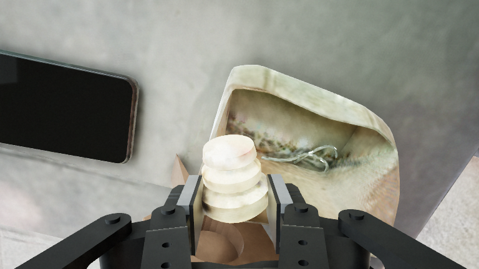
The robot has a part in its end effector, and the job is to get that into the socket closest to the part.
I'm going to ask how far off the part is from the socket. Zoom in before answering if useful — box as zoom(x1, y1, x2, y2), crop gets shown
zoom(100, 49, 320, 269)
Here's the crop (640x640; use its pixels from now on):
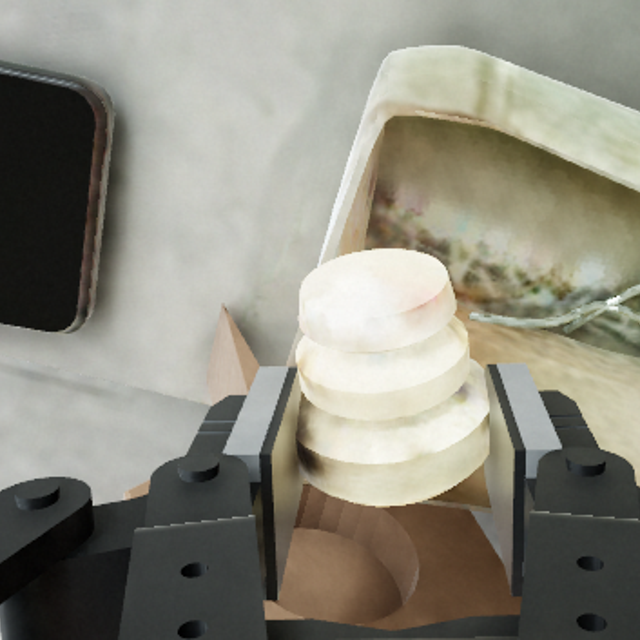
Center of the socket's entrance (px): (329, 549)
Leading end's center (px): (395, 453)
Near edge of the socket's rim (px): (306, 619)
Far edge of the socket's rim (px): (349, 491)
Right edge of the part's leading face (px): (481, 456)
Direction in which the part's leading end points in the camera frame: [0.10, 0.90, 0.42]
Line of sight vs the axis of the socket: 47.3°
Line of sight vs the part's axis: 52.5°
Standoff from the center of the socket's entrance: 45 mm
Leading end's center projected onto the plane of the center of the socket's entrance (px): (337, 631)
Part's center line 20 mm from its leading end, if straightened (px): (426, 360)

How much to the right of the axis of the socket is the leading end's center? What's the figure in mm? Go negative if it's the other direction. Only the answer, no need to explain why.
7

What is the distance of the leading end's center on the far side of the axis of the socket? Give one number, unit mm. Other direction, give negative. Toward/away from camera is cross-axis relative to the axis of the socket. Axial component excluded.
-21

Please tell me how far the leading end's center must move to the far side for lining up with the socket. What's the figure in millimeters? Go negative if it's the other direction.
21

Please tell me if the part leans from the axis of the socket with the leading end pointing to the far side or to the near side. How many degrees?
3.8° to the far side

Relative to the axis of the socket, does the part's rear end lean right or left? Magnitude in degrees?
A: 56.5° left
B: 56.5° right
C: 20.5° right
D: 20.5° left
D

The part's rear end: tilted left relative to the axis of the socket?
Yes
